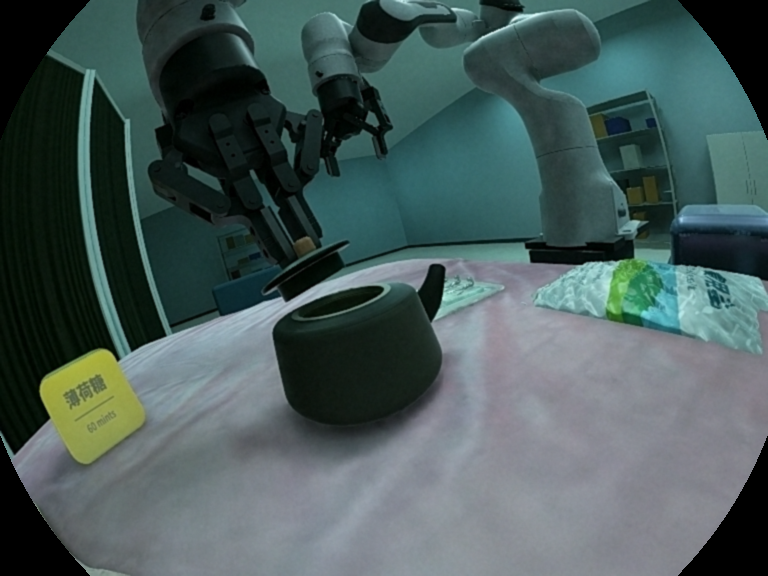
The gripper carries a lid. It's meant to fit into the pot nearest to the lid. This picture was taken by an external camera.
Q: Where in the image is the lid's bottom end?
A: [315, 284]

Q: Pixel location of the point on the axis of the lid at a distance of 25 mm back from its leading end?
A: [294, 248]

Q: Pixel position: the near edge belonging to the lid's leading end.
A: [313, 286]

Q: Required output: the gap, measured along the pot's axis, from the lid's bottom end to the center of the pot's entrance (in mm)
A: 11.0 mm

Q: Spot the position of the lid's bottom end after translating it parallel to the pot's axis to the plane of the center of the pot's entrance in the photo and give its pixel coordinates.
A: [321, 301]

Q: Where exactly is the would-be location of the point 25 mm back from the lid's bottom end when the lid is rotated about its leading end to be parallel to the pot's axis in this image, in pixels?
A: [303, 243]

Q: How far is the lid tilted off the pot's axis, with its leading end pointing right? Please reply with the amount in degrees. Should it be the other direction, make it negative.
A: +14

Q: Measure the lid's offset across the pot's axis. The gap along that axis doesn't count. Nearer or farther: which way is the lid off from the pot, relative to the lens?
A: Farther

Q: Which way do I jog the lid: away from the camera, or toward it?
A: toward

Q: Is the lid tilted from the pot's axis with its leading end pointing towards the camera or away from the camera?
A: towards

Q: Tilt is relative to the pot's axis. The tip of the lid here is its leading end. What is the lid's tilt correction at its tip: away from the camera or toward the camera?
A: The tip needs 6° away from the camera.
